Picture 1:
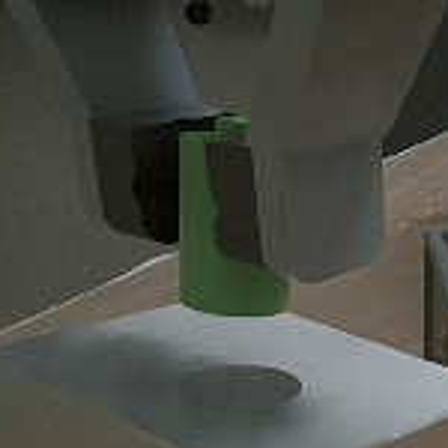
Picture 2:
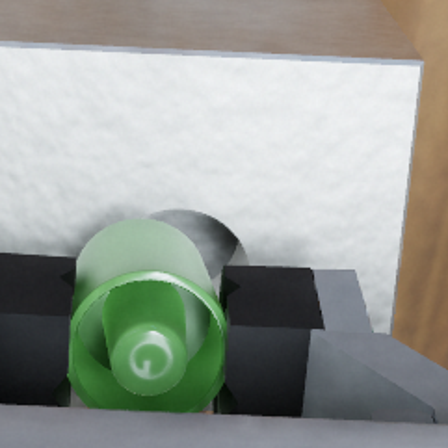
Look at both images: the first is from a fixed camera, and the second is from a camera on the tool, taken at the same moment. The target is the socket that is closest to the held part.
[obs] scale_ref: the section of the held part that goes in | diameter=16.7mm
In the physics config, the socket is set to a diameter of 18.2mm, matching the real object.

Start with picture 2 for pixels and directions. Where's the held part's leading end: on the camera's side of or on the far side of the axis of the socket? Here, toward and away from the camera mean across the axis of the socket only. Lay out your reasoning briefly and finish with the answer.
Picture 2: leading end at [139, 281], socket at [176, 278]
Picture 1: leading end at [234, 304], socket at [238, 387]
Let g be the gap along the axis, d the offset away from picture 2's camera, and s the offset to the right in picture 2
s ≈ -4.5 mm
In picture 2 it looks -0.1 mm out along the axis: 0.39 g + 0.92 d + 0.03 s = -0.1
In picture 1 it looks 12.3 mm out along the axis: 0.93 g - 0.27 d - 0.26 s = 12.3
Solving: g = 10.7 mm, d = -4.5 mm
So: camera's side

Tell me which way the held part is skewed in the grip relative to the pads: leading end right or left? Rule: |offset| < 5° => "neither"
neither

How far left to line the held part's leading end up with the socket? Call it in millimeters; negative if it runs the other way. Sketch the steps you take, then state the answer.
Leading end at [139, 281], socket at [176, 278]
Gap along the axis ≈ 10.6 mm
Pushed straight in, it lands at [137, 247]
Its miss has a component of 36.4 px left
Scale that way ≈ 8.14 px/mm
Offset = 36.4 / 8.14 = 4.5 mm
So: -4.5

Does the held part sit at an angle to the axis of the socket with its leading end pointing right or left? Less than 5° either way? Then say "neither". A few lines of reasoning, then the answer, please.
Leading end at [139, 281]
20 mm back along its center line: [146, 338]
If it were straight, that would be at [144, 356]
The difference has a component of 3.5 px right
At about 9.59 px/mm, that's 3.5 / 9.59 = 0.4 mm
Its back end leans asin(0.4 / 20) = 1° that way, so its leading end points left
So: neither

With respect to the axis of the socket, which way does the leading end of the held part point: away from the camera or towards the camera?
away

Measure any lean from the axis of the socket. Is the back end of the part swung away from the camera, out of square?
No
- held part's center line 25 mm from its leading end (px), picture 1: [244, 134]
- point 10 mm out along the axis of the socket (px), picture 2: [180, 311]
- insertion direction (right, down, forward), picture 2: [-0.07, -0.36, 0.93]
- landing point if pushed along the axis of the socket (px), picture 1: [236, 371]

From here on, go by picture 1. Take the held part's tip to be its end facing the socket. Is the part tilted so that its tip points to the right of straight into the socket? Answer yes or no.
no
